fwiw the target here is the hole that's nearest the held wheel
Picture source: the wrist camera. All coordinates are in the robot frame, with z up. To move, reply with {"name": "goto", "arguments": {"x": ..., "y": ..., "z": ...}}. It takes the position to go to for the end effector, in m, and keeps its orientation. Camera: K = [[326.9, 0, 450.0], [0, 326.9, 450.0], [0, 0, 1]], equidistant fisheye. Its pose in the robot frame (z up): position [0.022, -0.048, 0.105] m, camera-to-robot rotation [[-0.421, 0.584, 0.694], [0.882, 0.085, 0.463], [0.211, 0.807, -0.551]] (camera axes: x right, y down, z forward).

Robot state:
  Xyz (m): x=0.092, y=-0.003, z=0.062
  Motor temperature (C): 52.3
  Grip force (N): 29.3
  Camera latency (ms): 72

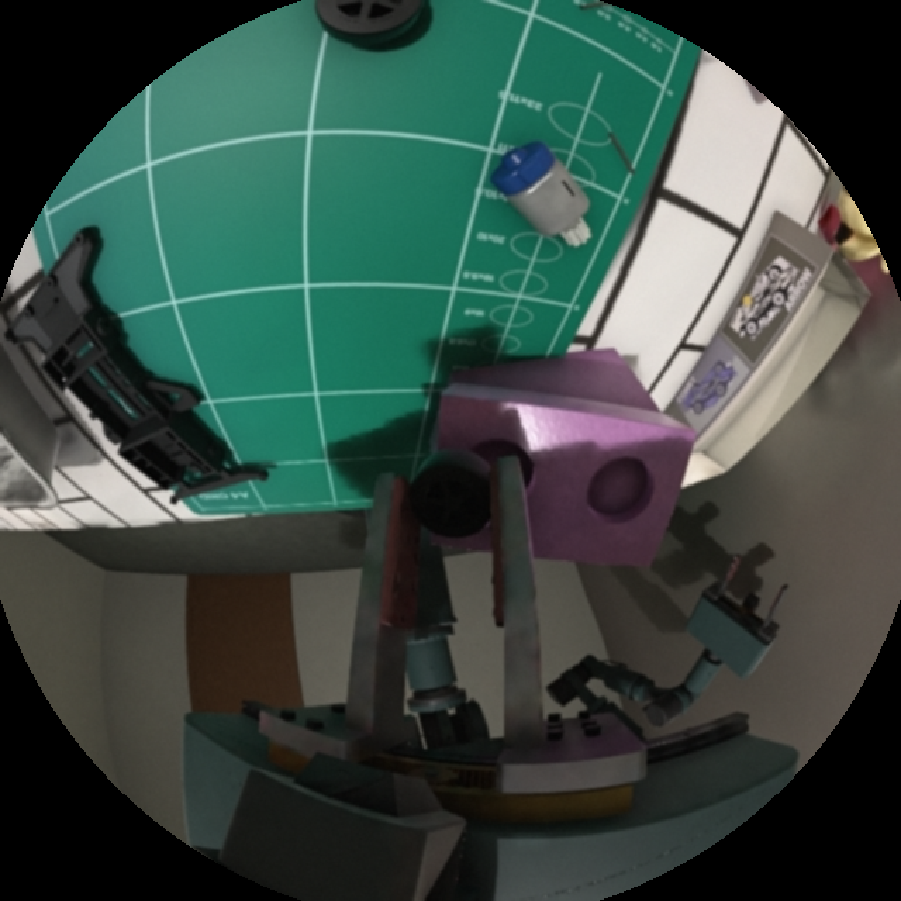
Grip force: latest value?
29.3 N

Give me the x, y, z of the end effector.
x=0.092, y=-0.003, z=0.062
